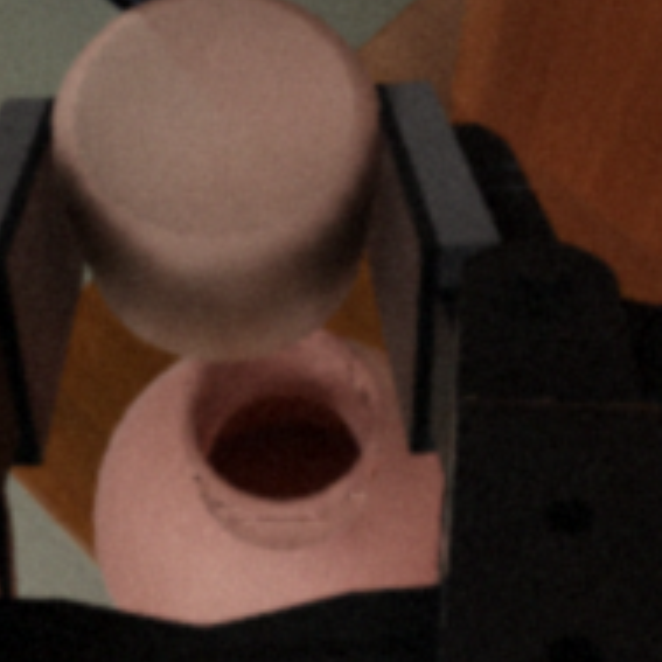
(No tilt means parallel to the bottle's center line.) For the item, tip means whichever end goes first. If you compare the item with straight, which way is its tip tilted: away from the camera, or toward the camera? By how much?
Away from the camera, 3.5 degrees

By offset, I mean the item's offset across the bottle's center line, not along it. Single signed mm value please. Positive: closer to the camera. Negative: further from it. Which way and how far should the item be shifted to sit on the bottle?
11.4

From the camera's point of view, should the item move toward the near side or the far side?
Toward the near side.

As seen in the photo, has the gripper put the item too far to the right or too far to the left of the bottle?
It has put it too far to the left.

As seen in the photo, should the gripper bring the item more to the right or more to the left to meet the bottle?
It should bring it more to the right.
